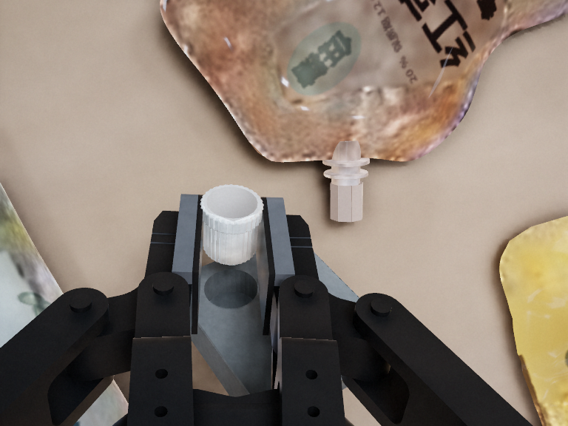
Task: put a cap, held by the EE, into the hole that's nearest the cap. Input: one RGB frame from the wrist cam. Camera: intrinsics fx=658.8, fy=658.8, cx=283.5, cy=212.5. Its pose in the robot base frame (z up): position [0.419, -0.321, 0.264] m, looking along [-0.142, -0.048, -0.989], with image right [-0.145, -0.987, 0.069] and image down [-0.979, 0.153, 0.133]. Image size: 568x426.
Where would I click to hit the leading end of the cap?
(229, 249)
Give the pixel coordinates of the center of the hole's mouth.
(230, 288)
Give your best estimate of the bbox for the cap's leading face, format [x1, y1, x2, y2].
[203, 231, 256, 267]
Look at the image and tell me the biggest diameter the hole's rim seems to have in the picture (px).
53 px
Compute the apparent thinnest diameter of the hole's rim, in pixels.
39 px
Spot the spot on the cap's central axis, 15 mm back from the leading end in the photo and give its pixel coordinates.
(232, 210)
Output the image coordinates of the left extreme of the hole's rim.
(203, 289)
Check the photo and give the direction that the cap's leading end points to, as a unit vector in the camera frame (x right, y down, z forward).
[-0.10, 0.78, 0.62]
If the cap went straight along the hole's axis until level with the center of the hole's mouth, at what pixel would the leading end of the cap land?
(231, 292)
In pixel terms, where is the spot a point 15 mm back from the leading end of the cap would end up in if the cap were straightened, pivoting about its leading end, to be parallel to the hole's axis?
(228, 210)
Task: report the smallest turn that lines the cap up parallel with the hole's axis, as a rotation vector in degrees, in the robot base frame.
[-2, -1, 3]
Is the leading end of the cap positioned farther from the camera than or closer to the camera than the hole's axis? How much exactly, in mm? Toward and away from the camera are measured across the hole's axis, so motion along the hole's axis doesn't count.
Closer, 2 mm
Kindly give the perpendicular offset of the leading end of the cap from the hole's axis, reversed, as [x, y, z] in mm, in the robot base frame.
[0.9, 0.0, -1.5]
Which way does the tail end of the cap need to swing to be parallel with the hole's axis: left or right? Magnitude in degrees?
Left, 4°
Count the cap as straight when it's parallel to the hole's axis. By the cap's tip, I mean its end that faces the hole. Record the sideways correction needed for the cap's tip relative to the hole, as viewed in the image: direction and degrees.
Right, 4°
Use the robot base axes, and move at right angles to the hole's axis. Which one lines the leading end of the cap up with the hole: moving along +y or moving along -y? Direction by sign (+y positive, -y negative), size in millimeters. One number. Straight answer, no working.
0
